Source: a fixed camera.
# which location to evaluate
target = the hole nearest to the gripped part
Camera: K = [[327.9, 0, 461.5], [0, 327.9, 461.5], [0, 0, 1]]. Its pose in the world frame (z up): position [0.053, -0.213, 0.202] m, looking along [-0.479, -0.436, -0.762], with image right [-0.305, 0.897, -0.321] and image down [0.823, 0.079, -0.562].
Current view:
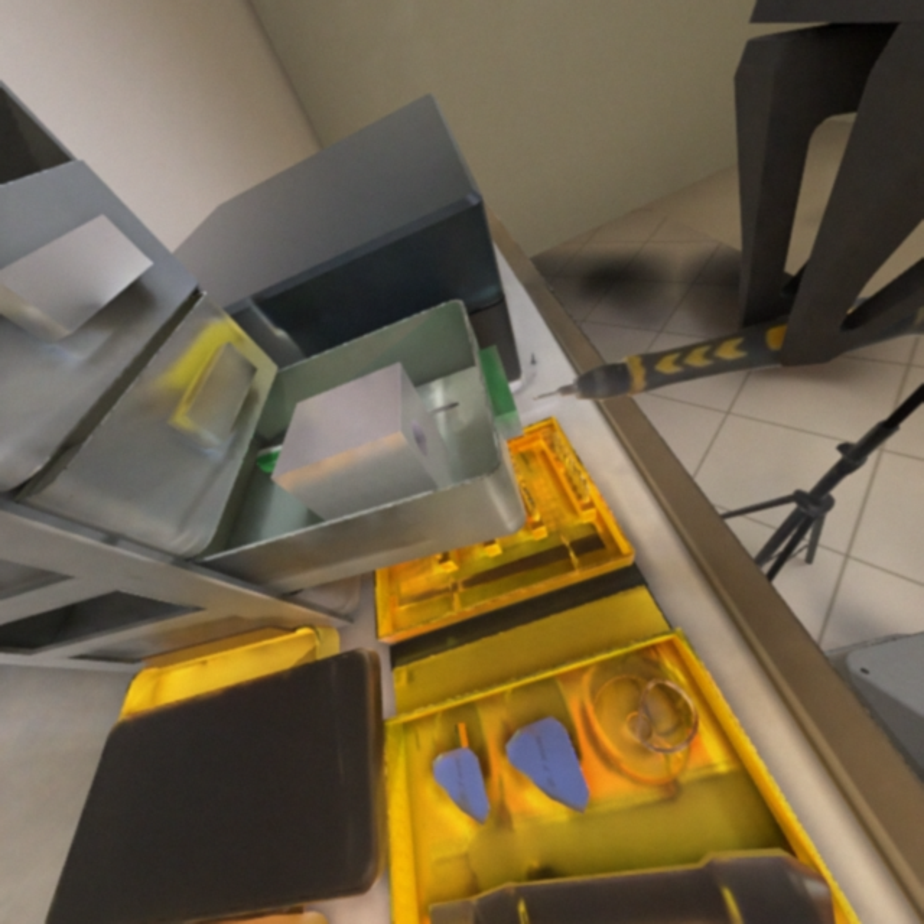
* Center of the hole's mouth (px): (420, 438)
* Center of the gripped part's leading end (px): (533, 398)
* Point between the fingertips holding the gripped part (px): (778, 347)
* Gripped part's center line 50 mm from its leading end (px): (666, 368)
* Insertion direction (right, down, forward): [-0.94, 0.32, 0.16]
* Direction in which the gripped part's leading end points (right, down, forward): [-0.96, 0.18, 0.20]
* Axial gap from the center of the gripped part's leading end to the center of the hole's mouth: 50.2 mm
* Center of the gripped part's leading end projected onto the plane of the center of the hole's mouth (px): (420, 438)
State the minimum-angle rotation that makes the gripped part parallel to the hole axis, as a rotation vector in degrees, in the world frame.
[3, 1, 7]
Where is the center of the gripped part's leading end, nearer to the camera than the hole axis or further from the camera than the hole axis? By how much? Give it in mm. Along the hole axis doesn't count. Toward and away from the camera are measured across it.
Unclear from this view: probably between 3.0 mm nearer and 8.0 mm further. I'd look again from closer, or from another side.
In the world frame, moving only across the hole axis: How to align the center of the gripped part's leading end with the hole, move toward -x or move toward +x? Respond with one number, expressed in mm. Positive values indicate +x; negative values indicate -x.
0.3
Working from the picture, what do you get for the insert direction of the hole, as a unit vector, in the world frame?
[0.47, -0.88, 0.00]
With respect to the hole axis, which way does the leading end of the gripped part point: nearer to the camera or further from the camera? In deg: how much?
Further, 3°
